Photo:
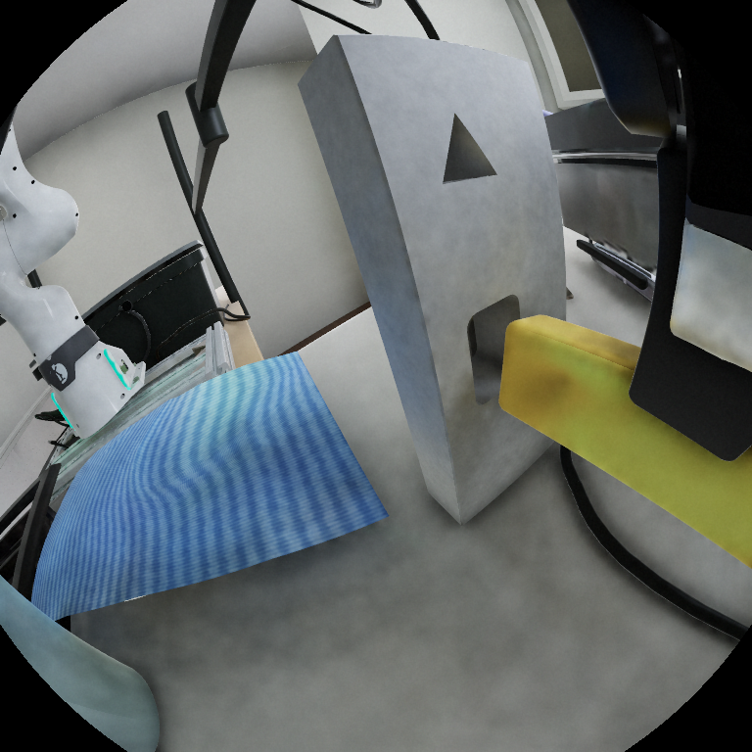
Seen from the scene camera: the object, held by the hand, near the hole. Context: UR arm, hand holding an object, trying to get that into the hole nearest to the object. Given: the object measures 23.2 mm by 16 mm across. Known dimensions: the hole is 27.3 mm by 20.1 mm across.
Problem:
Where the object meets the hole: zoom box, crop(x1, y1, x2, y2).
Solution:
crop(322, 200, 752, 630)
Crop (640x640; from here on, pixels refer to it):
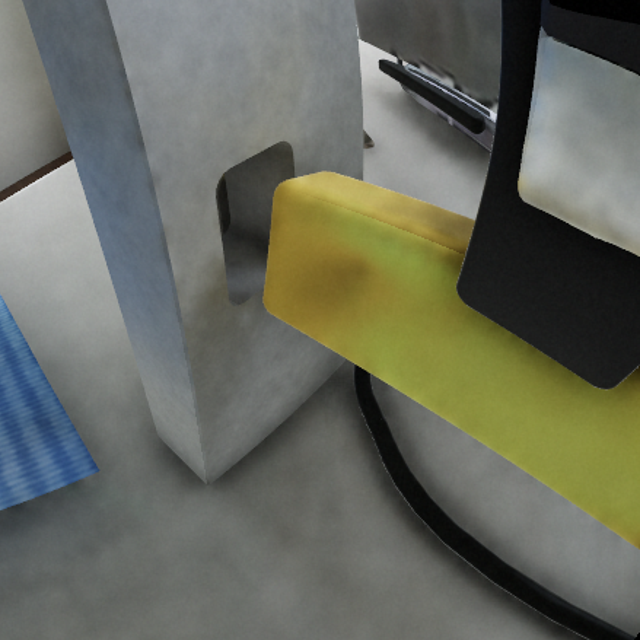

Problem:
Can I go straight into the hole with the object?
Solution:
Not yet. Roll the object 14 degrees counterclockwise, as seen from its back end. Then push it straight in.

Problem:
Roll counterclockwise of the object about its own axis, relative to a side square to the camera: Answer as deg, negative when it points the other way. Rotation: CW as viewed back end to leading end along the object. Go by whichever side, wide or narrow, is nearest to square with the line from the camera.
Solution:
27

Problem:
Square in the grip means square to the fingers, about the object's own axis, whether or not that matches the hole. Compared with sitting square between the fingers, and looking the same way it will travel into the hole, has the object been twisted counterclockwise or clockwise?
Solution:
clockwise

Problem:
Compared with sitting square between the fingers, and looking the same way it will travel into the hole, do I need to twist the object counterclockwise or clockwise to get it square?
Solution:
counterclockwise
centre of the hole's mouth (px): [262, 225]
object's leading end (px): [291, 237]
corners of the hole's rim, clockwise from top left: [212, 178], [291, 133], [297, 260], [230, 313]
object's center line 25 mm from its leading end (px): [422, 297]
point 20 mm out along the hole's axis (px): [358, 268]
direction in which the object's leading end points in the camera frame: [-0.48, -0.35, 0.80]
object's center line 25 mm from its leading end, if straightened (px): [422, 299]
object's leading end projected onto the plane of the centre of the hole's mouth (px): [263, 225]
